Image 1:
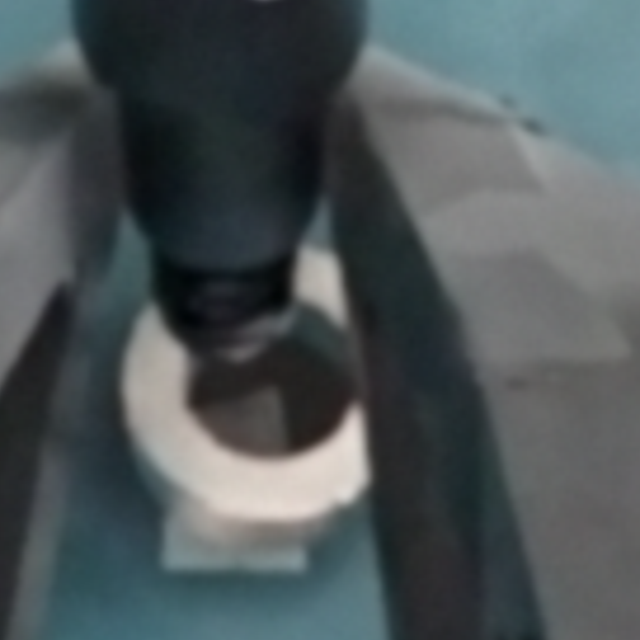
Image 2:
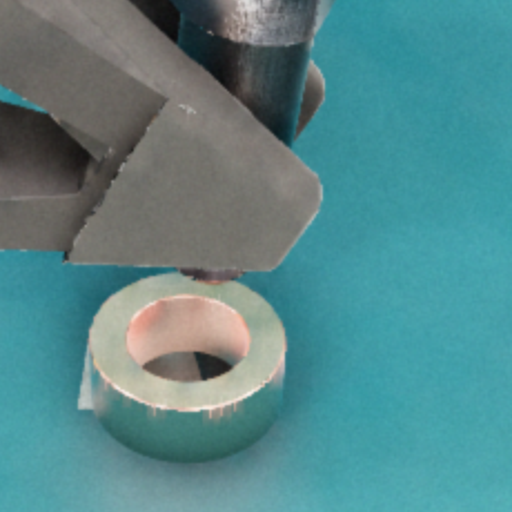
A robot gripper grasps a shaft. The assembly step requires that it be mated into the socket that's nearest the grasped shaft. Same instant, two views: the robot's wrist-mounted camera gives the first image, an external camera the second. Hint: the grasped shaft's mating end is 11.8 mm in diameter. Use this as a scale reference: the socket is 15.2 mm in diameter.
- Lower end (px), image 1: [226, 306]
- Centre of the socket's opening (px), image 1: [270, 375]
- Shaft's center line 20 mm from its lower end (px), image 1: [225, 175]
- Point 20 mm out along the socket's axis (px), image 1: [273, 282]
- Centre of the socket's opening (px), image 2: [187, 338]
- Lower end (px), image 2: [206, 258]
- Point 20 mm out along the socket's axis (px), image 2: [188, 218]
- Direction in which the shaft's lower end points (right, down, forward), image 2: [-0.19, 0.66, 0.73]
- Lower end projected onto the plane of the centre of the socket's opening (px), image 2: [205, 318]
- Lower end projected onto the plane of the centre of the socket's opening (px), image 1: [227, 353]
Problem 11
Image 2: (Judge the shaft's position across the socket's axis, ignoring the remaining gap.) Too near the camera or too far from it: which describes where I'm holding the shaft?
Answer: Too far from it.
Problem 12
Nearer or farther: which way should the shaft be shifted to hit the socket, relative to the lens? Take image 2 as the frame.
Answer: Nearer
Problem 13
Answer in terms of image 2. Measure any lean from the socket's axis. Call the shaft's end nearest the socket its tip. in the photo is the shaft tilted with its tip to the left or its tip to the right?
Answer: left
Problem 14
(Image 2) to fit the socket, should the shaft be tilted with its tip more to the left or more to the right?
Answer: right
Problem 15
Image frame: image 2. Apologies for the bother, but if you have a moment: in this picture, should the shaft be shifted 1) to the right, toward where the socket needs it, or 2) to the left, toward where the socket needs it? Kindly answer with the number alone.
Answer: 2
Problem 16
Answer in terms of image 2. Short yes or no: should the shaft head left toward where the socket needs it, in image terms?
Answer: Yes
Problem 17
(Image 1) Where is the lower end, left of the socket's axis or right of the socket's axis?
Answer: Left
